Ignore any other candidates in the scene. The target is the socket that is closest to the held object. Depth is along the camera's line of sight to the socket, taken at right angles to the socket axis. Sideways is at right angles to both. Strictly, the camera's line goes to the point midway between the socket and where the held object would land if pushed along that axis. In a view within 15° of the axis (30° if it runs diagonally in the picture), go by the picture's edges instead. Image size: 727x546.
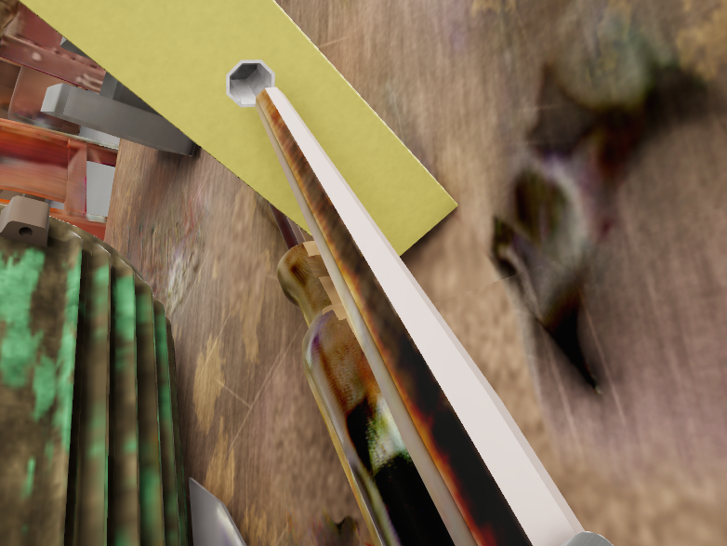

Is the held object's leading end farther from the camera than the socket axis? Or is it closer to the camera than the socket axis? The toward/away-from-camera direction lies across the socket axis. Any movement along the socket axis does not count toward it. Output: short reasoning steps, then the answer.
Leading end at (269, 100), socket at (250, 83)
Gap along the axis ≈ 17.2 mm
Pushed straight in, it lands at (251, 68)
Its miss has a component of 13.0 px closer to the camera
Scale that way ≈ 4.46 px/mm
Offset = 13.0 / 4.46 = 2.9 mm
Final answer: closer

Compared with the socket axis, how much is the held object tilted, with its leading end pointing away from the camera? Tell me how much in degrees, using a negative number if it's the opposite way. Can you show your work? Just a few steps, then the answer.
If it were straight, the held object would be seen about 26° from end-on
It's seen about 39° from end-on
Its rear end leans 39 - 26 = 13° farther from the camera, so its leading end points closer to the camera
Final answer: -13
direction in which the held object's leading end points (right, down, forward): [-0.39, -0.69, 0.61]
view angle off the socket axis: 24°
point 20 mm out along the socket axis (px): (272, 122)
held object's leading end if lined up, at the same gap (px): (268, 116)
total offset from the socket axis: 3.4 mm
